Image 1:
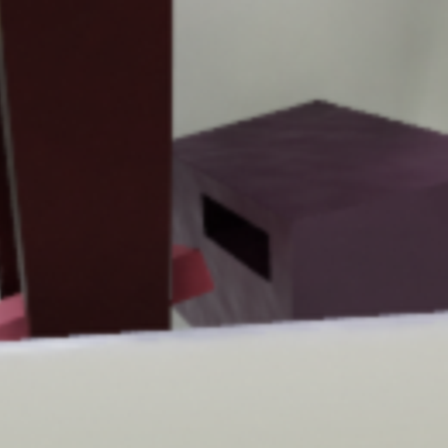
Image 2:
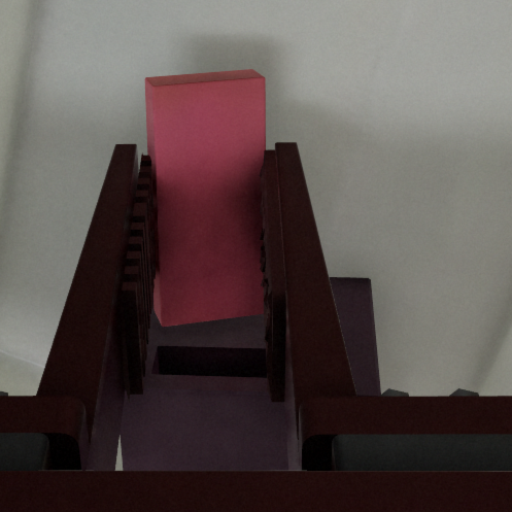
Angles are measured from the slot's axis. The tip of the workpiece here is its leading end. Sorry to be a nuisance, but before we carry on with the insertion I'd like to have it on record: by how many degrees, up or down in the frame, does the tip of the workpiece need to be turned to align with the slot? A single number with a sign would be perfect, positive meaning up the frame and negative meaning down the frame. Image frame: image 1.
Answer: -6°

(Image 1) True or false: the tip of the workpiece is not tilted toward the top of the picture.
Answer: False

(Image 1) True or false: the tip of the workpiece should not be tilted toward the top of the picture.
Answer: True

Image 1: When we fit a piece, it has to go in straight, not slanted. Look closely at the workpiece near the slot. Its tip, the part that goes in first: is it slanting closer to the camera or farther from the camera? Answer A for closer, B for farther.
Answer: A

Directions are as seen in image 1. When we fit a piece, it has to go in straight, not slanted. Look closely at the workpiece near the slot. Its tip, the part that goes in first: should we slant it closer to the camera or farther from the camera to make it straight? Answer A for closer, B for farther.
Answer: B

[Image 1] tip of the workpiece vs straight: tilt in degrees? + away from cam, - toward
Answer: -4°

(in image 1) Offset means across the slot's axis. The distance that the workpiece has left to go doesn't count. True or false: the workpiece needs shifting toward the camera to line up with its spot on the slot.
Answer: True

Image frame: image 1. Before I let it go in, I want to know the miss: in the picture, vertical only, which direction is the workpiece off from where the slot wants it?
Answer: Down

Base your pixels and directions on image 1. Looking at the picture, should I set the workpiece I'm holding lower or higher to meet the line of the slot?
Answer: higher
